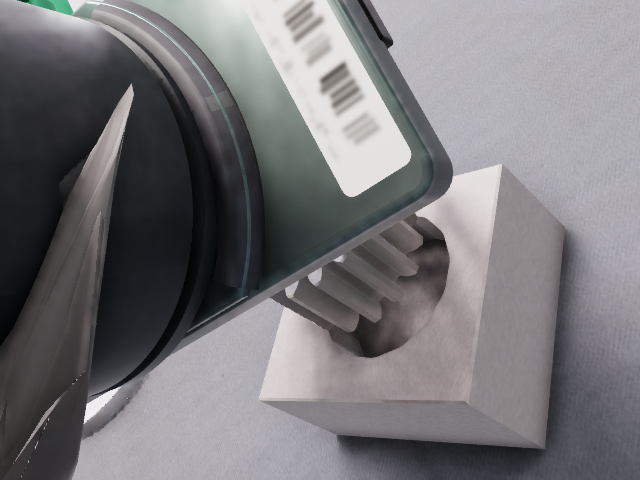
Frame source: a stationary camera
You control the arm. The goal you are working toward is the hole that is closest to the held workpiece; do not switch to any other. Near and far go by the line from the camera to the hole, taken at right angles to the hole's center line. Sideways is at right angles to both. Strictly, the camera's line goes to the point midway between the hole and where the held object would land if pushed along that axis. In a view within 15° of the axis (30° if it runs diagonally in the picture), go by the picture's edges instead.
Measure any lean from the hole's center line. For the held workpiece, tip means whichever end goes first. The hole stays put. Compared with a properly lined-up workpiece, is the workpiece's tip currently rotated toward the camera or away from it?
The tip is rotated 5° away from the camera.
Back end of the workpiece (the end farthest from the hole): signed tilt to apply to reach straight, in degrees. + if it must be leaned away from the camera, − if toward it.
5°
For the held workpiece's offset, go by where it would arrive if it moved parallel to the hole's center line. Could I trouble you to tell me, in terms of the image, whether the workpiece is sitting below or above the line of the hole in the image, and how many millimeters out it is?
Above, 1.1 mm
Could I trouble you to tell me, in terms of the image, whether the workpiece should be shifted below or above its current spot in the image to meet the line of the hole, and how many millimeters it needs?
Below, 1.1 mm
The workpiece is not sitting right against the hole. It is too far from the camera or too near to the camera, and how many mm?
Too far from the camera, by 7.4 mm.
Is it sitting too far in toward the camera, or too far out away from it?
Too far out away from it
